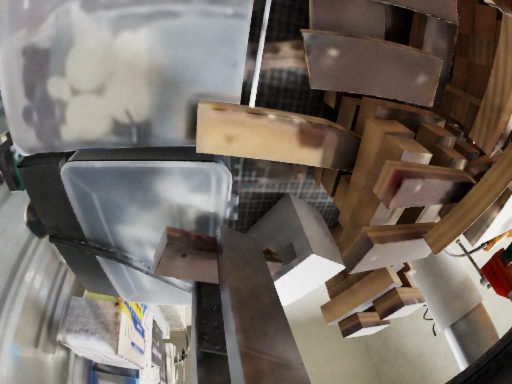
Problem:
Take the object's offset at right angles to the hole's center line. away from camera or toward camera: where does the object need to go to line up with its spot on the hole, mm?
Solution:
away from camera, 6.7 mm

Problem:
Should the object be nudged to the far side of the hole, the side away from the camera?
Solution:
Yes

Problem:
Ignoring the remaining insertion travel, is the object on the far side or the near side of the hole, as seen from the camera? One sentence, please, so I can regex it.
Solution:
It is on the near side.

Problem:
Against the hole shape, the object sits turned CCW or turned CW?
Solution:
CCW

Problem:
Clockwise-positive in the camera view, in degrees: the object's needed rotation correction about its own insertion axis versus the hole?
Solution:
11.0°

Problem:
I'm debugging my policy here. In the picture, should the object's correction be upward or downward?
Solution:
Upward

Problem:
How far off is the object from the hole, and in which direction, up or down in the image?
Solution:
8.6 mm down

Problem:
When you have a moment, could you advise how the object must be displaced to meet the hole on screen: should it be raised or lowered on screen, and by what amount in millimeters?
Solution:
Raised, 8.6 mm

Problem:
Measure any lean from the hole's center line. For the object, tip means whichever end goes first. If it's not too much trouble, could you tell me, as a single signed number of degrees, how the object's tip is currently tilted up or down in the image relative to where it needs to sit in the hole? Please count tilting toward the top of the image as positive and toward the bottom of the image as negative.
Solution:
+7.7°

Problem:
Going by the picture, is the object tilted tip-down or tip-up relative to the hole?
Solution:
tip-up
